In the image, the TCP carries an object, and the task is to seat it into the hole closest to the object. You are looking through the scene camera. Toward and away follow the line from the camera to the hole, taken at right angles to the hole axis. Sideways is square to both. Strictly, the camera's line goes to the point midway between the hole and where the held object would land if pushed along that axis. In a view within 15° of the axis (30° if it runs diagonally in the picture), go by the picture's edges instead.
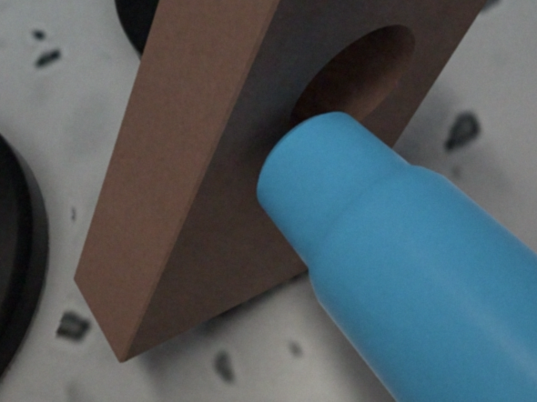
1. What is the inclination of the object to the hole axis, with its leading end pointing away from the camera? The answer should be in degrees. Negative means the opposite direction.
8
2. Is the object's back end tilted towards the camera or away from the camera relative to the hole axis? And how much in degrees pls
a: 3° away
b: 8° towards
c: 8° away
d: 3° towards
b
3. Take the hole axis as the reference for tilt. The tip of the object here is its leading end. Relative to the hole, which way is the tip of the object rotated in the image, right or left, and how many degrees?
Left, 4 degrees
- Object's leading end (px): (303, 157)
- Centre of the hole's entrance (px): (353, 88)
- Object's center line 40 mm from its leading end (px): (468, 327)
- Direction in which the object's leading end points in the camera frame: [-0.58, -0.54, 0.61]
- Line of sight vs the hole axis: 66°
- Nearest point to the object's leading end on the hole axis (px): (373, 109)
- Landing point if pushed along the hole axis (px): (283, 134)
